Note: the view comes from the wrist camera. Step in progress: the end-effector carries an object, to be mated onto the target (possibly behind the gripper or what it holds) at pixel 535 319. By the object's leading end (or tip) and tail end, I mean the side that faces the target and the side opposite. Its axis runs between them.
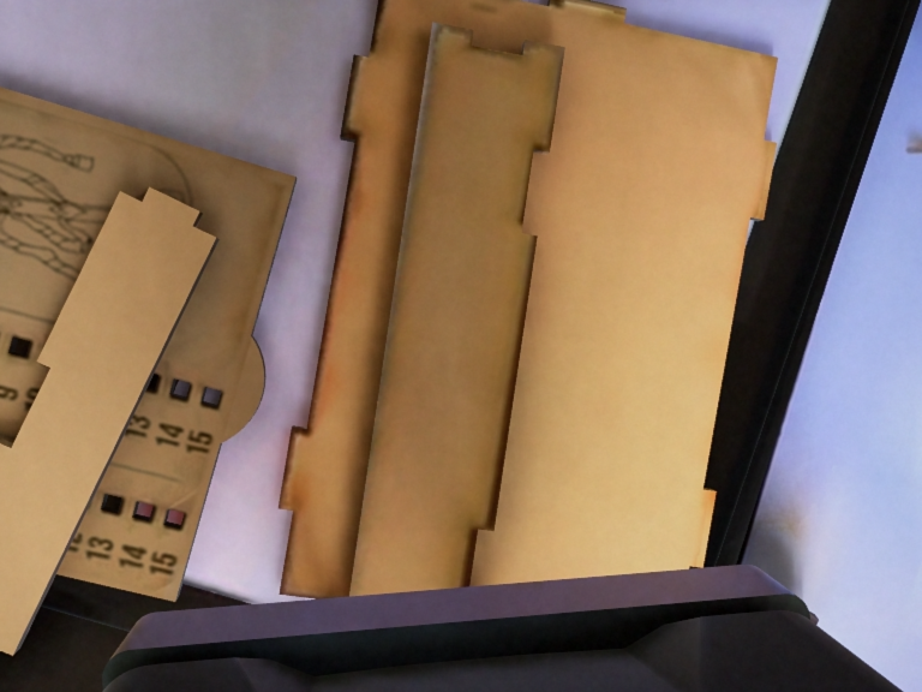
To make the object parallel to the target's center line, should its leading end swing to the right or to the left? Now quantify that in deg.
Left, 1°

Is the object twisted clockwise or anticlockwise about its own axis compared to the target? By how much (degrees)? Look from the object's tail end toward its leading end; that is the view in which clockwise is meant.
Anticlockwise, 1°

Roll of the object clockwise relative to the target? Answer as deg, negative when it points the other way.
-1

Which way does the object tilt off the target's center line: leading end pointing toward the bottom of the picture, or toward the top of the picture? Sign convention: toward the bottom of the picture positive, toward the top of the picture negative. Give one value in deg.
1

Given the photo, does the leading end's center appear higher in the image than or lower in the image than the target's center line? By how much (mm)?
Lower, 12.2 mm

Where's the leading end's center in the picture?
x=442, y=382

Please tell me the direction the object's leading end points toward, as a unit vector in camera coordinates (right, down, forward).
[-0.09, -0.02, 1.00]

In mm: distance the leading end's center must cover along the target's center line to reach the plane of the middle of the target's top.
Can't tell exactly when looking along the axis: probably 0 to 16 mm. A look from the side would help.

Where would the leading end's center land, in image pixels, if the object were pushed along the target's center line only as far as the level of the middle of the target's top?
x=441, y=381

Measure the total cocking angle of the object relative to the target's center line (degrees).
2°
